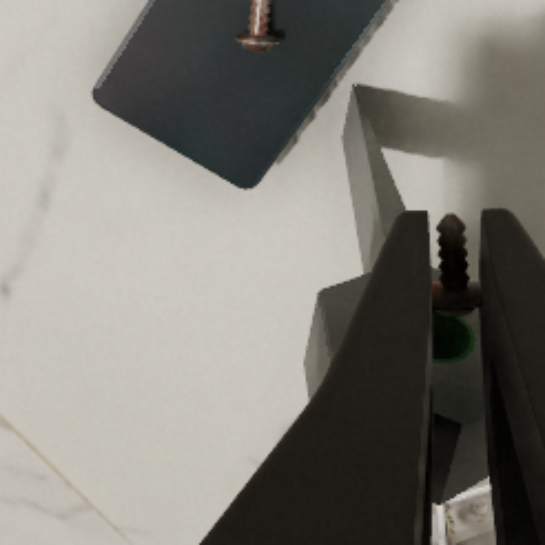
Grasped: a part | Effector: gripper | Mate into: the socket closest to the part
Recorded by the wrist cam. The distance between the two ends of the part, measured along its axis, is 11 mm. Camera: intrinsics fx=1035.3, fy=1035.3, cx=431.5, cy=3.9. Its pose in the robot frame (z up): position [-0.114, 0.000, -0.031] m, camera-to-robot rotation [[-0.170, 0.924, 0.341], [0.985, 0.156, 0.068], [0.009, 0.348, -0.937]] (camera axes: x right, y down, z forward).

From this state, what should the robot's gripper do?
Swing the part's back end 16° right and 7° to the near side, pivoting on its leading end. Shift the part 1.9 mm left and 9.2 mm to the far side. Then slide it straight in.
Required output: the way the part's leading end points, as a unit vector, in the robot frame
[0.96, 0.22, 0.17]
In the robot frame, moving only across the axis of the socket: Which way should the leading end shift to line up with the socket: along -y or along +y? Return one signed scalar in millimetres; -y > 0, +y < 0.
0.3
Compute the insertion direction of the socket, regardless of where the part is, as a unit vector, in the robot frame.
[1.00, -0.04, 0.00]
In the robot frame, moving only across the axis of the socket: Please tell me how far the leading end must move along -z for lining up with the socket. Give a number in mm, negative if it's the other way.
9.4
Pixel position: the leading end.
(455, 309)
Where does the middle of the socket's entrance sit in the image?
(432, 332)
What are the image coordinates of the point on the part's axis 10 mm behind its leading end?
(450, 222)
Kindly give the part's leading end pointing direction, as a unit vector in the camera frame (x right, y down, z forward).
[0.06, 0.98, 0.19]
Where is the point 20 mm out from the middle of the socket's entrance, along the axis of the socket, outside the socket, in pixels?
(468, 188)
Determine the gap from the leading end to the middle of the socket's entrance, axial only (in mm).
10.5
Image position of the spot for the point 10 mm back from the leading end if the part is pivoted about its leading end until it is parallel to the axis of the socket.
(476, 231)
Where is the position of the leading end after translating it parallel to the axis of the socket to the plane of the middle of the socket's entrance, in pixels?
(435, 387)
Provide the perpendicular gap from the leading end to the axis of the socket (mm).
9.4
